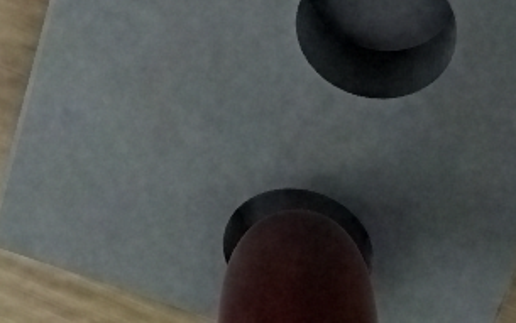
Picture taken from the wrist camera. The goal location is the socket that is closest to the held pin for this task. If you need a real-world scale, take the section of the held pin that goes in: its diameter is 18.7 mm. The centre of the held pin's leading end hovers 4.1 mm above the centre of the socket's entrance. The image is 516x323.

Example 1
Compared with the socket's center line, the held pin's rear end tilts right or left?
right
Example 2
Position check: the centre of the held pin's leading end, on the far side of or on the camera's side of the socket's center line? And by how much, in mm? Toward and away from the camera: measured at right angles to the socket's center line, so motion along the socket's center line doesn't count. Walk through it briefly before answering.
Leading end at [296, 271], socket at [297, 252]
Gap along the axis ≈ 4.1 mm
Pushed straight in, it lands at [300, 249]
Its miss has a component of 3.3 px towards the camera
Scale that way ≈ 6.34 px/mm
Offset = 3.3 / 6.34 = 0.5 mm
Final answer: 0.5 mm to the camera's side
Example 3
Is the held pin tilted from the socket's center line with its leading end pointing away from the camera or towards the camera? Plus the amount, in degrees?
18° away
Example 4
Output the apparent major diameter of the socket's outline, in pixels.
153
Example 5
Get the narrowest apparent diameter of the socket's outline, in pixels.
122
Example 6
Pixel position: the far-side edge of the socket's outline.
[286, 311]
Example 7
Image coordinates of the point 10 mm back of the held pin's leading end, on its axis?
[297, 307]
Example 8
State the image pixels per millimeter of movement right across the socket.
7.8
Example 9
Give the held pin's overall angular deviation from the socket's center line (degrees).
18
